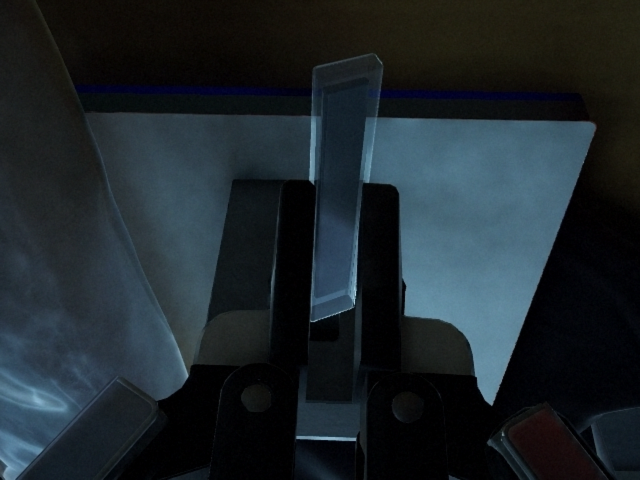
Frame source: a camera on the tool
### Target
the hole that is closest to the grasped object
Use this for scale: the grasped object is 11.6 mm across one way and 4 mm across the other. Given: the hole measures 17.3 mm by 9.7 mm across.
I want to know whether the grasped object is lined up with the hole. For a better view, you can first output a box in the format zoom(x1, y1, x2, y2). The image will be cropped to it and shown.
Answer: zoom(210, 230, 410, 430)
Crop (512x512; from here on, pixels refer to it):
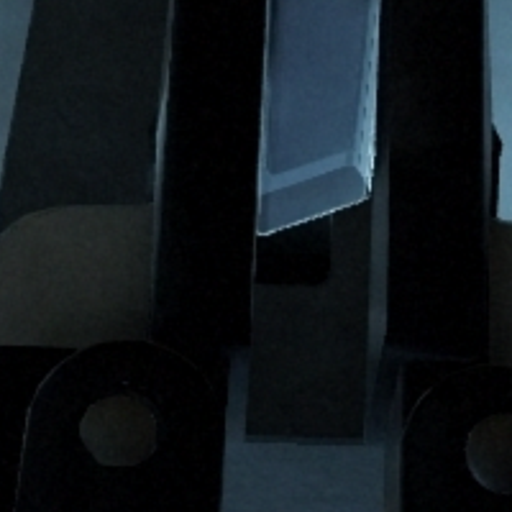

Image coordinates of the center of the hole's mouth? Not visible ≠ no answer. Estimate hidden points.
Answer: (241, 240)

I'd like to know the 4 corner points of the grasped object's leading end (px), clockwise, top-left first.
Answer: (240, 208), (353, 169), (371, 201), (257, 241)

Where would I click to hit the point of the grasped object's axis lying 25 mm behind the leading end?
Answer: (319, 28)

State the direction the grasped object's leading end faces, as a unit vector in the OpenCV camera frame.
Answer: [-0.03, 0.65, 0.76]

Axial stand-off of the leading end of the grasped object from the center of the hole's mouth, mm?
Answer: 6 mm

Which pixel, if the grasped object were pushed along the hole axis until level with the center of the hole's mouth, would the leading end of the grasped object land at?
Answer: (308, 241)

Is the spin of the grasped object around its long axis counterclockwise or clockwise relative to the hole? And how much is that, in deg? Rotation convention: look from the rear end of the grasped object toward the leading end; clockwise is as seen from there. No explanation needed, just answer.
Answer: Counterclockwise, 27°

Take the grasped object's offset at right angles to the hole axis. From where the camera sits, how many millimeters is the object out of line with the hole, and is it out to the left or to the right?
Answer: 6 mm, to the right

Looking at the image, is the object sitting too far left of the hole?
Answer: No

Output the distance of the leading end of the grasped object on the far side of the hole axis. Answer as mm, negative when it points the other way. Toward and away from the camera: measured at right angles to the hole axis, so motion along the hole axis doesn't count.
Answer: -1

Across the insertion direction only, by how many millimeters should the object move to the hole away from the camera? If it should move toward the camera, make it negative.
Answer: +1 mm

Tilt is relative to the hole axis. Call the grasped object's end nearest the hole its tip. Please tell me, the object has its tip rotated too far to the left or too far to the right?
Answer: Too far to the left.

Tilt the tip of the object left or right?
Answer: Right

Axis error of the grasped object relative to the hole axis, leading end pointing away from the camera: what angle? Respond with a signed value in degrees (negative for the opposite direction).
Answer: -1
